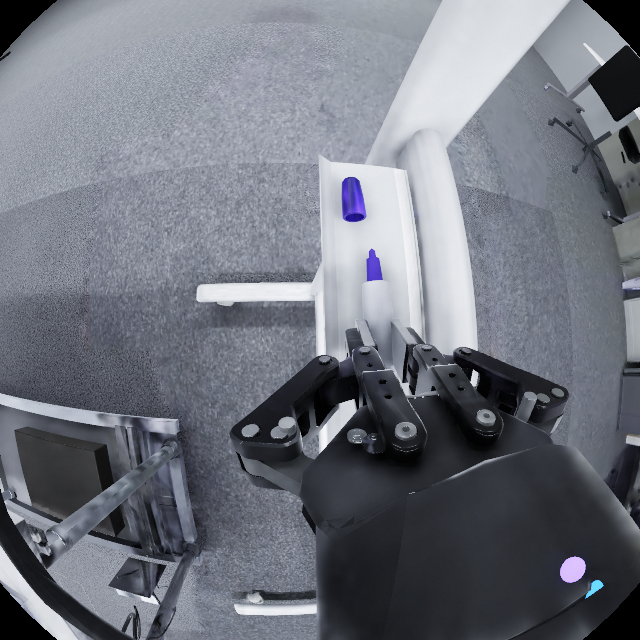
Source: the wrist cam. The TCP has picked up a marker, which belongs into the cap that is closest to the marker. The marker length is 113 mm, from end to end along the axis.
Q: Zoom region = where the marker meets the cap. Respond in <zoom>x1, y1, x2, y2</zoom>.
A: <zoom>290, 200, 420, 330</zoom>
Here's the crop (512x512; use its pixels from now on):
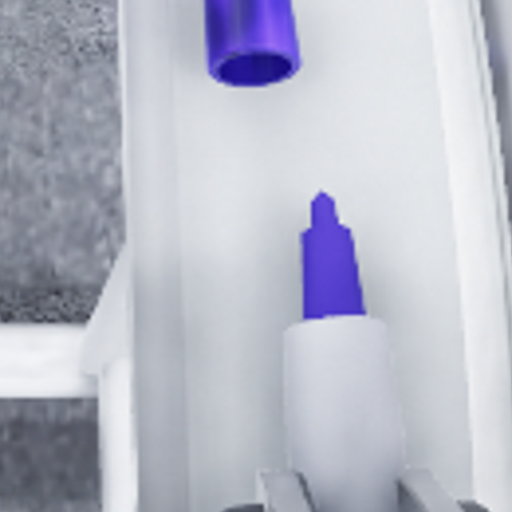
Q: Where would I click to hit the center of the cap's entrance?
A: (254,69)
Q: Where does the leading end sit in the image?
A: (321,189)
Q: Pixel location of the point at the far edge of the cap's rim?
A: (257,84)
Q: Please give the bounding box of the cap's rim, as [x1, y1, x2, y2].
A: [218, 52, 291, 84]
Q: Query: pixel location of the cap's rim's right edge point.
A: (291,65)
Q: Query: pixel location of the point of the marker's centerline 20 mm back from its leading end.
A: (334,313)
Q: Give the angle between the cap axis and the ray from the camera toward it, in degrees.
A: 65
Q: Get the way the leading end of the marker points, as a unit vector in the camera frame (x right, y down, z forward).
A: [-0.06, -0.99, 0.08]
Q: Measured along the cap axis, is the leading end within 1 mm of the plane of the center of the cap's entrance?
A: No
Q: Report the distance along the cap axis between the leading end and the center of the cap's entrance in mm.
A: 20.5 mm
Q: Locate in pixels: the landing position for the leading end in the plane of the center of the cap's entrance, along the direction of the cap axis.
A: (307,71)
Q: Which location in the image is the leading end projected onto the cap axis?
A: (266,188)
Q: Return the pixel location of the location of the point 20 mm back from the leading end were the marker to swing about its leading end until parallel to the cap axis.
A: (333,313)
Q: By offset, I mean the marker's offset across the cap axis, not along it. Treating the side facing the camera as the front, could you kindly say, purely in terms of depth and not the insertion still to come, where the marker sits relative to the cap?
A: Behind it
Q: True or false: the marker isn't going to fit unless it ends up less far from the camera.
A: True
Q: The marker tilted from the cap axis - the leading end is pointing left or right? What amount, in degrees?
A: 0 degrees
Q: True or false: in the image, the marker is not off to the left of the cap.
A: True
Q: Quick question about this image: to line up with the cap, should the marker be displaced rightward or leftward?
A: It should be displaced leftward.
